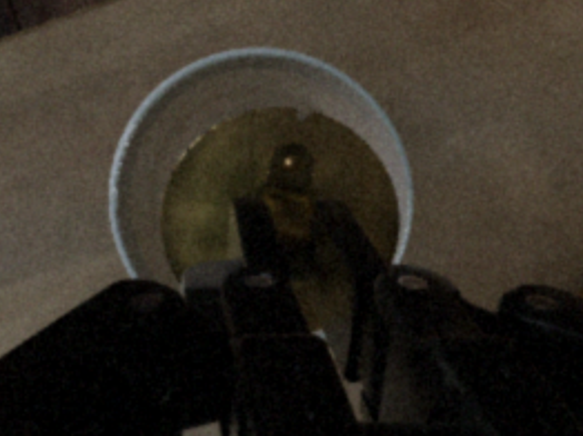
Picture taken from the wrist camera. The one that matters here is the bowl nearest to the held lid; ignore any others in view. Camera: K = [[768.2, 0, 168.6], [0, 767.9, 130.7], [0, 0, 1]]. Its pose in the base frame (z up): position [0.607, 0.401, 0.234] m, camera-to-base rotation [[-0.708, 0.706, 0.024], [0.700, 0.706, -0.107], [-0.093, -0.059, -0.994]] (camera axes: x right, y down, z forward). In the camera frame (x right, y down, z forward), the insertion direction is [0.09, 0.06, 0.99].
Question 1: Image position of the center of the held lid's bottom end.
x=278, y=223

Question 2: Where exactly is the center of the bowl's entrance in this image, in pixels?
x=259, y=199

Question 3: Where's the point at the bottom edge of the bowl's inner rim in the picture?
x=260, y=346

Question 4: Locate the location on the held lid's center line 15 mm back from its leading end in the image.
x=282, y=240

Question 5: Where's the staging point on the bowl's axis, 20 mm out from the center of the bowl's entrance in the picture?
x=261, y=201

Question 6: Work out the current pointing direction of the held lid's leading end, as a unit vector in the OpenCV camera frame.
[0.08, -0.15, 0.99]

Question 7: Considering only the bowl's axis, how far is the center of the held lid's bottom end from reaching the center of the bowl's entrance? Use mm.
Unclear from nearly end-on: roughly 9 to 33 mm. A side view would settle it.

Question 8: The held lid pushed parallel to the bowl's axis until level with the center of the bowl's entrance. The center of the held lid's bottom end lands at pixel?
x=273, y=217

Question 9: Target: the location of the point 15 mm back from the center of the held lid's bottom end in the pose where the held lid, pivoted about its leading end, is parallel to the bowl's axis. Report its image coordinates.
x=281, y=227

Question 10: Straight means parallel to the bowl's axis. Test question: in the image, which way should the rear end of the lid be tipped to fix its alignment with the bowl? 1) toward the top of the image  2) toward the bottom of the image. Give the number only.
1

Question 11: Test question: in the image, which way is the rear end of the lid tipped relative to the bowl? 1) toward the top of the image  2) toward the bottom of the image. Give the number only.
2

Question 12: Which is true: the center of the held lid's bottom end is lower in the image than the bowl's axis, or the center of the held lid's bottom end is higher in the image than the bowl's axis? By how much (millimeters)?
5 mm lower

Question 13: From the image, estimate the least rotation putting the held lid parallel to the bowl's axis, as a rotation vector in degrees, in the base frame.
[9, -8, 0]

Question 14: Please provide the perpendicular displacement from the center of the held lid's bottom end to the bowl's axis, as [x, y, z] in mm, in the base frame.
[-0.8, -6.4, 0.0]

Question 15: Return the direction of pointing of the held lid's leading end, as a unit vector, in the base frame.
[-0.14, -0.16, -0.98]

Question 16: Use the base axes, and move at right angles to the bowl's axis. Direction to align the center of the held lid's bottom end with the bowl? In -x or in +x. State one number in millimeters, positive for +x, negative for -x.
-1
